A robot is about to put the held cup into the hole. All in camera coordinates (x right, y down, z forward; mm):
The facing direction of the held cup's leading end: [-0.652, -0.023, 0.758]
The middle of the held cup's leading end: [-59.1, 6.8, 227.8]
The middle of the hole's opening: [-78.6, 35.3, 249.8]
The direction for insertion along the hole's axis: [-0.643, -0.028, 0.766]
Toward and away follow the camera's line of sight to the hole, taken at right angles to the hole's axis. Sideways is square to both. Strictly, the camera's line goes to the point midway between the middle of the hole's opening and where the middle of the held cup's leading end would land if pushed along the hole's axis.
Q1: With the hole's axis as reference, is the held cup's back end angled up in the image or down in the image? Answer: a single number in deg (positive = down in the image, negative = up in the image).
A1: 0
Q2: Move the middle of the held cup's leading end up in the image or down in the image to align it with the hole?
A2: down
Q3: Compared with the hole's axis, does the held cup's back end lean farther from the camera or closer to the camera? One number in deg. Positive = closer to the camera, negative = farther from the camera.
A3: -1
